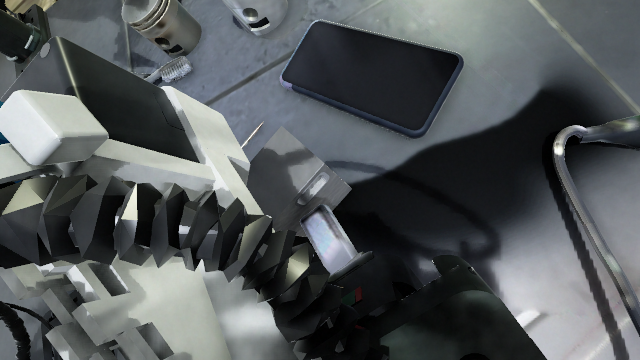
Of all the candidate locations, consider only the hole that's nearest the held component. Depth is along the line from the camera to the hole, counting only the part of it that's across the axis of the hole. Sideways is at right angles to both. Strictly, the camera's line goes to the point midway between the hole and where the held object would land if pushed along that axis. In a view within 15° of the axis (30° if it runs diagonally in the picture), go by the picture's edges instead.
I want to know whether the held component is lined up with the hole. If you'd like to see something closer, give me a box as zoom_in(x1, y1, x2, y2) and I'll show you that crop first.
zoom_in(230, 130, 390, 290)
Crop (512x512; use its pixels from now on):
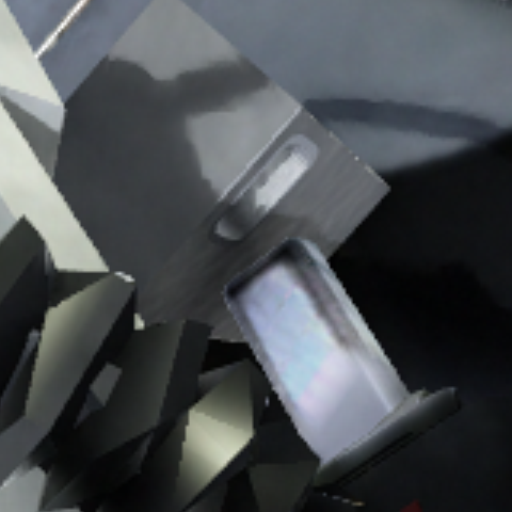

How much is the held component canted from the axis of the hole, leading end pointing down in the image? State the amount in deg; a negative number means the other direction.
-13

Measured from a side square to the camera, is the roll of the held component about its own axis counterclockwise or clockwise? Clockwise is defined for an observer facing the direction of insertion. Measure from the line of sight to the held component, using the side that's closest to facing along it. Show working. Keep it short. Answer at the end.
Across its leading end, its midline runs from (227, 289) to (302, 233)
Square to the camera, that would run from (222, 287) to (305, 236)
So it's rolled about 17° counterclockwise
Answer: counterclockwise

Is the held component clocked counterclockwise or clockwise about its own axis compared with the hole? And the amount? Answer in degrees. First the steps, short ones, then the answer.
Across its leading end, its midline runs from (227, 289) to (302, 233)
Matched to the hole, that would run from (225, 288) to (303, 233)
So it's rolled about 3° counterclockwise
Answer: 3° counterclockwise

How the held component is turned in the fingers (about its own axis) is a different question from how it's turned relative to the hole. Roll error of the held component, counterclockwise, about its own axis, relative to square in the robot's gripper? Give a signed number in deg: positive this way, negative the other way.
0
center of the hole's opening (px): (264, 193)
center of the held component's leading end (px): (264, 261)
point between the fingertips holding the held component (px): (384, 457)
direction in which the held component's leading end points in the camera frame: [-0.50, -0.78, 0.38]
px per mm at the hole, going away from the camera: 2.1
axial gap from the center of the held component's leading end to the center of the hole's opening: 9.6 mm
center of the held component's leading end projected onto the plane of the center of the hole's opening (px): (232, 229)
